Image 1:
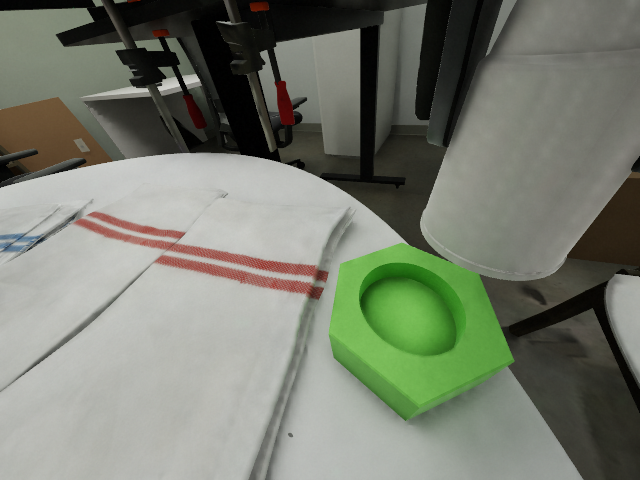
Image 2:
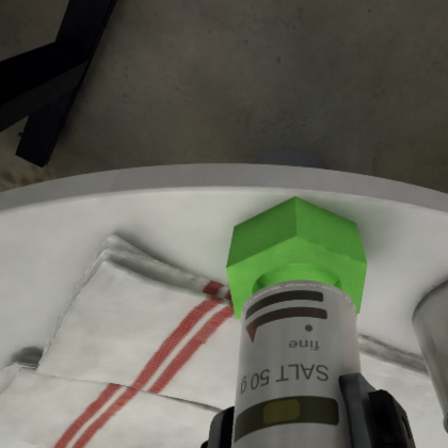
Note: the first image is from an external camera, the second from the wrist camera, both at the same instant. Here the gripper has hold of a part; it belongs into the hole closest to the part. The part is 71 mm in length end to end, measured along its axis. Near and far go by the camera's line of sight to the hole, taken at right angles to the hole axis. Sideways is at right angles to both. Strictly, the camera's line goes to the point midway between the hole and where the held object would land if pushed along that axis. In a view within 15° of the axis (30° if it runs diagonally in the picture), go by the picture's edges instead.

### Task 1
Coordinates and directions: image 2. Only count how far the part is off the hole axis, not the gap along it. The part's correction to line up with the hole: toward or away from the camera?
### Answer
Away
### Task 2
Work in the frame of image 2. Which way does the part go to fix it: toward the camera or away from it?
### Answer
Away from the camera, 26.9 mm.
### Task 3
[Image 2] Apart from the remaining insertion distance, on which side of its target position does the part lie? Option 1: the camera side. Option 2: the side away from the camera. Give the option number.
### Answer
1
